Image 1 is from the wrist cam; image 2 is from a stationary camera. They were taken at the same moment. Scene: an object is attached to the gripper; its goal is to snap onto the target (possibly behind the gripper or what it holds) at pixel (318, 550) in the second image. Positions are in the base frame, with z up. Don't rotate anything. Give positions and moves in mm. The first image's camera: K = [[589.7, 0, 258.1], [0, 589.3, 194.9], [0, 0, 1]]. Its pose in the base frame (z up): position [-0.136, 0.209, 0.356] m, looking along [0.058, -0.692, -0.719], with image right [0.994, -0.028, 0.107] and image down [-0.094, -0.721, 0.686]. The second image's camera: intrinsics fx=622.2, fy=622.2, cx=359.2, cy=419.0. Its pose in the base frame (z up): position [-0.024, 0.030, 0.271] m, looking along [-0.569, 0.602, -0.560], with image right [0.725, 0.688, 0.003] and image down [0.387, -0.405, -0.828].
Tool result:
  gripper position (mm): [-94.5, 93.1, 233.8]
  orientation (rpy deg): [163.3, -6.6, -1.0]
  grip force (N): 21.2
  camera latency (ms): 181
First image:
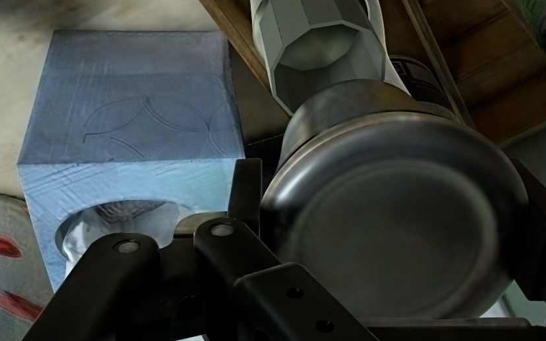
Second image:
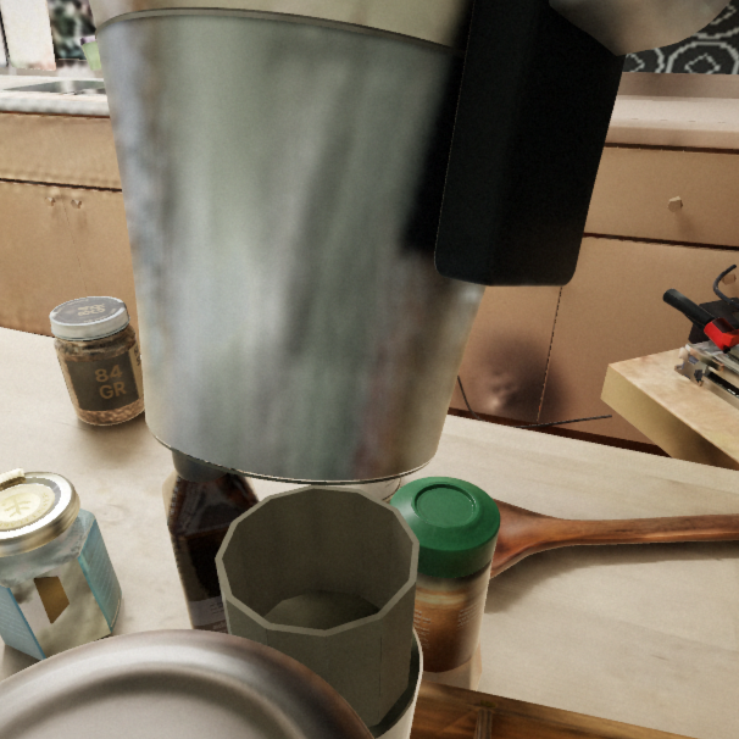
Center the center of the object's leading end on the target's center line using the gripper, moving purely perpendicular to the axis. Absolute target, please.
[-97.1, 99.3, 233.8]

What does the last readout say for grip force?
21.2 N
